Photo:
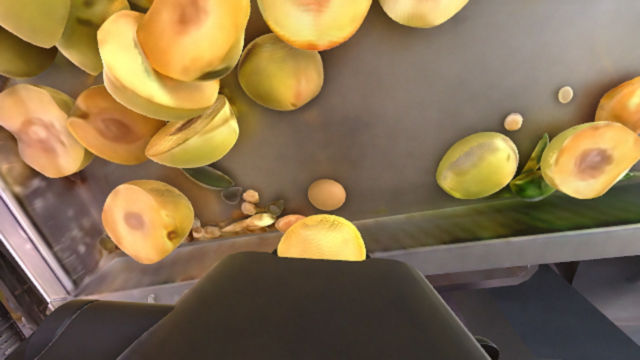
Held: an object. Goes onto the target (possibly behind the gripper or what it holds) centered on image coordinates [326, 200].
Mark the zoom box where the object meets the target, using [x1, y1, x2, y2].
[240, 150, 420, 330]
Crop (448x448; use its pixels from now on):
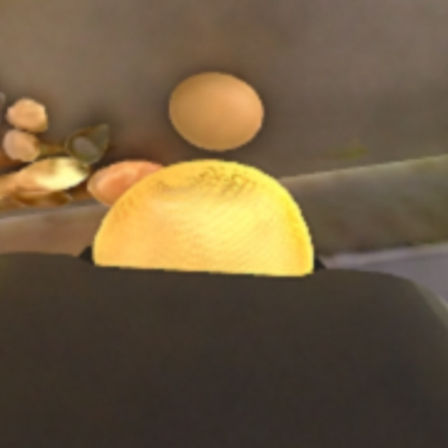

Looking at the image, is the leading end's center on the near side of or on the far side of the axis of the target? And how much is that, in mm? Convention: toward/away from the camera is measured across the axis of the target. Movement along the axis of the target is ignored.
9.0 mm to the far side

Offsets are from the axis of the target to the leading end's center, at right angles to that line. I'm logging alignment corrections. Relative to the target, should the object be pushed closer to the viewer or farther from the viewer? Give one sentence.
It should be pushed closer to the viewer.

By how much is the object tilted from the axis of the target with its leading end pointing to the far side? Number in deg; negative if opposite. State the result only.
+4

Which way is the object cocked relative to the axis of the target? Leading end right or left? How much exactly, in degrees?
1° left
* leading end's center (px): (206,270)
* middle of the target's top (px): (214,125)
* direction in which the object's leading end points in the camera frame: [0.04, -0.30, 0.95]
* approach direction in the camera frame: [0.06, -0.38, 0.92]
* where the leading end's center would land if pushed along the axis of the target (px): (215,149)
